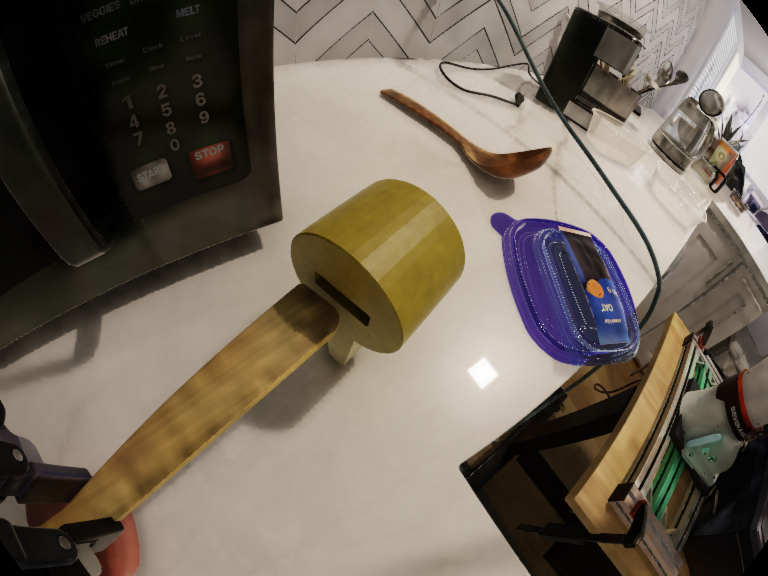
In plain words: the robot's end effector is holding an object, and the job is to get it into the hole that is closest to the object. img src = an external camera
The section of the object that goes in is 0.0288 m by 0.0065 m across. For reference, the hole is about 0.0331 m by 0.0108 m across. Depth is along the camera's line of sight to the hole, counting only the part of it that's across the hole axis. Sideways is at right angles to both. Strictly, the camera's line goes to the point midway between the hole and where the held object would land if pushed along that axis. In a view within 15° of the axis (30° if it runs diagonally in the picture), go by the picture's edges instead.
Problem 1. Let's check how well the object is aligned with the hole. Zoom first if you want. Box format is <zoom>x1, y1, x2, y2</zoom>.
<zoom>130, 220, 370, 460</zoom>
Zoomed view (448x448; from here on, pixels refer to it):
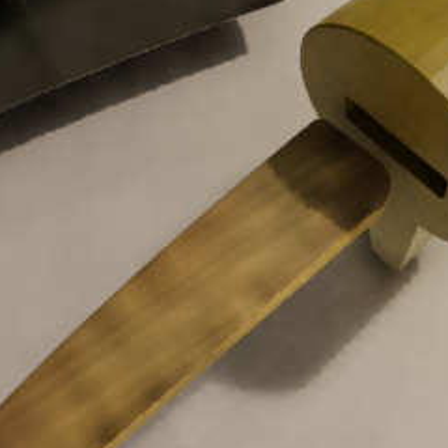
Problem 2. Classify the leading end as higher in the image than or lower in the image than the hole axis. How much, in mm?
higher, 3.4 mm
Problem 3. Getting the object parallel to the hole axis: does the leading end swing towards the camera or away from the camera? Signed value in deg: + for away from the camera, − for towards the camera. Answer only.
-2
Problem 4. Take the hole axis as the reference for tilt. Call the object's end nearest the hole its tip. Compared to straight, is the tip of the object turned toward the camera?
No
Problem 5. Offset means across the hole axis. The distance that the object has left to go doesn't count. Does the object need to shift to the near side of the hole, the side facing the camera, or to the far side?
near
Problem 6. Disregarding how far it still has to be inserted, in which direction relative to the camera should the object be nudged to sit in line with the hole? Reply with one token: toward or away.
toward
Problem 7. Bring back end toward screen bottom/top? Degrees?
Toward screen bottom, 3°
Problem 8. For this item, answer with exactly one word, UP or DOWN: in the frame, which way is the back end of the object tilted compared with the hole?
UP
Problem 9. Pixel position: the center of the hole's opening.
(393, 147)
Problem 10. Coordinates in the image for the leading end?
(366, 152)
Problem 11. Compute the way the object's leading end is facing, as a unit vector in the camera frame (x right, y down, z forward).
[0.64, -0.56, 0.52]
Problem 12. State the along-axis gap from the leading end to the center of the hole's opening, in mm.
2.7 mm
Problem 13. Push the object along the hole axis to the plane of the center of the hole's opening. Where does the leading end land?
(373, 146)
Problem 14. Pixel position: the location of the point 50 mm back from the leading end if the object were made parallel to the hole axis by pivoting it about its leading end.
(214, 291)
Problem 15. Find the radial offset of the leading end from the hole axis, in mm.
9.9 mm
